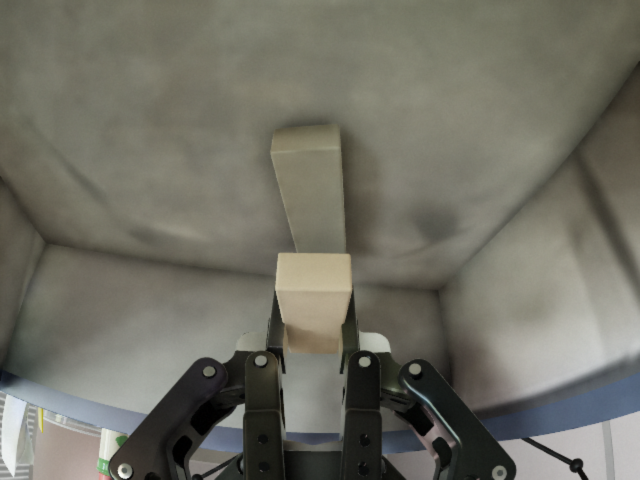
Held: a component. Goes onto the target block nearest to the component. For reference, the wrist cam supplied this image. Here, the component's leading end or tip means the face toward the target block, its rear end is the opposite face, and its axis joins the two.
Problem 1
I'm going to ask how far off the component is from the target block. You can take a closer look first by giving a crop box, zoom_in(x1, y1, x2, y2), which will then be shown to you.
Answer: zoom_in(150, 100, 480, 430)
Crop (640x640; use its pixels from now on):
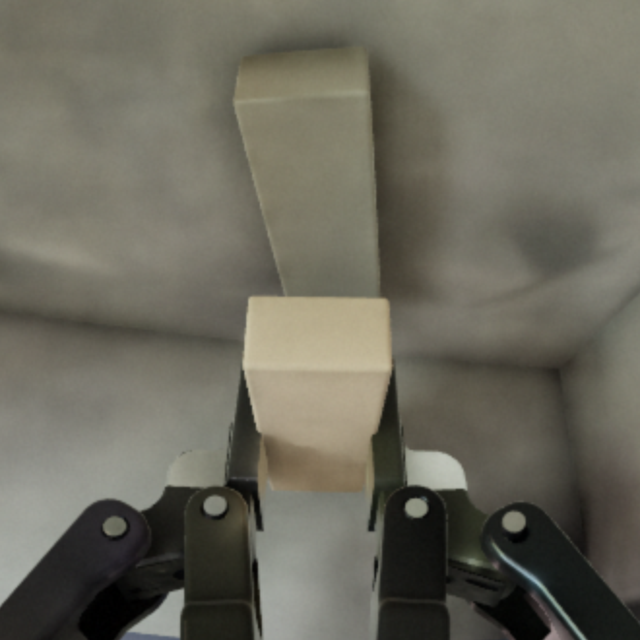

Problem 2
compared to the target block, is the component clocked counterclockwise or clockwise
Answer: clockwise

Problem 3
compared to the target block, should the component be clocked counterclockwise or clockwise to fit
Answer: counterclockwise

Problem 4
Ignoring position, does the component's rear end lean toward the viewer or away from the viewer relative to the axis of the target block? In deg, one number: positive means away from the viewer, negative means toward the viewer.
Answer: -1

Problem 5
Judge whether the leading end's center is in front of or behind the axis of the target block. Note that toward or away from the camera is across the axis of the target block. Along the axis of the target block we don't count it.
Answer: Behind

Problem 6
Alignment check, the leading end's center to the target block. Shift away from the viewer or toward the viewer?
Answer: Toward
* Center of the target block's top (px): [320, 226]
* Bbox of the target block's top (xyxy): [229, 89, 382, 315]
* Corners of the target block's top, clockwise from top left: [229, 100], [372, 89], [382, 311], [288, 315]
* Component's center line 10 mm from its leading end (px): [317, 427]
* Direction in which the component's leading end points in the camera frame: [0.01, -0.81, 0.58]
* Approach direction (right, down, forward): [0.01, -0.82, 0.57]
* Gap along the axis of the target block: 28 mm
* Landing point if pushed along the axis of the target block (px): [319, 282]
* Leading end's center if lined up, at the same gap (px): [318, 339]
